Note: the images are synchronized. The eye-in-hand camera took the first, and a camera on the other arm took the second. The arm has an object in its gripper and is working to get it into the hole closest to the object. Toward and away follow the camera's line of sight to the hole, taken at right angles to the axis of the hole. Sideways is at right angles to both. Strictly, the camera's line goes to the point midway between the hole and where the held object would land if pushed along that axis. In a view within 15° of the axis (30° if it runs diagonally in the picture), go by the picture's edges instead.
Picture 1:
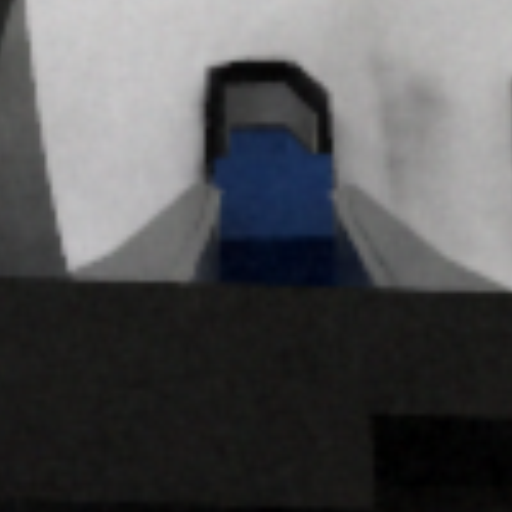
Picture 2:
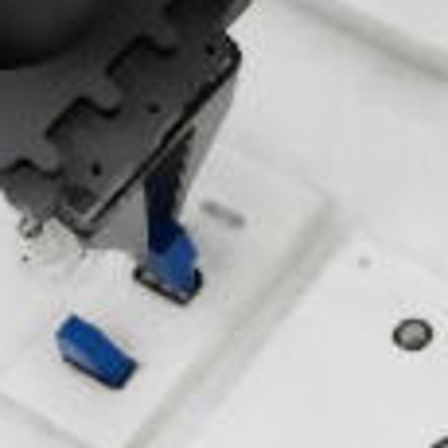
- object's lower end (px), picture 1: (274, 210)
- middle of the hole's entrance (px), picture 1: (272, 174)
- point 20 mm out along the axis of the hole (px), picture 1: (279, 258)
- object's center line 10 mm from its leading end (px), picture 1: (275, 264)
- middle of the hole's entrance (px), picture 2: (170, 276)
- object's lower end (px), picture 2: (170, 270)
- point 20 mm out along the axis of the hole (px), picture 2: (146, 236)
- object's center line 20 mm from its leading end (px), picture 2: (150, 234)
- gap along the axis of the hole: 4.2 mm
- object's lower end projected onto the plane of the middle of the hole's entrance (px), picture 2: (174, 278)
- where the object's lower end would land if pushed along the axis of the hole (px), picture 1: (273, 194)
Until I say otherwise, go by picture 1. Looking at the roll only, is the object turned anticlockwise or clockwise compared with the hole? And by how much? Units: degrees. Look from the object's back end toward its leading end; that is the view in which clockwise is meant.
clockwise, 1°
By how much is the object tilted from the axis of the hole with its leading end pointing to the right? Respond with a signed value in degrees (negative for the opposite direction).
2
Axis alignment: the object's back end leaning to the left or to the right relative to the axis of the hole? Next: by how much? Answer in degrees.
left, 2°
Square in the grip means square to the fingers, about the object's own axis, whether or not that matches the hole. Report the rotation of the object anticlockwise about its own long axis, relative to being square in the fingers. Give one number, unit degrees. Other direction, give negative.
2
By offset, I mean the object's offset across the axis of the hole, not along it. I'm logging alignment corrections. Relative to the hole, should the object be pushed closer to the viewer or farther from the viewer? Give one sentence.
It should be pushed closer to the viewer.
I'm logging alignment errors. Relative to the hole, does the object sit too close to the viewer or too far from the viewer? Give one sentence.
It sits too far from the viewer.
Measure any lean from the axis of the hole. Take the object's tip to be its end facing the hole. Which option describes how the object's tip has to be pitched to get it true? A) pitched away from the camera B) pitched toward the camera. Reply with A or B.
A
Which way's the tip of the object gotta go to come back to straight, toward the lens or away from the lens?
Away
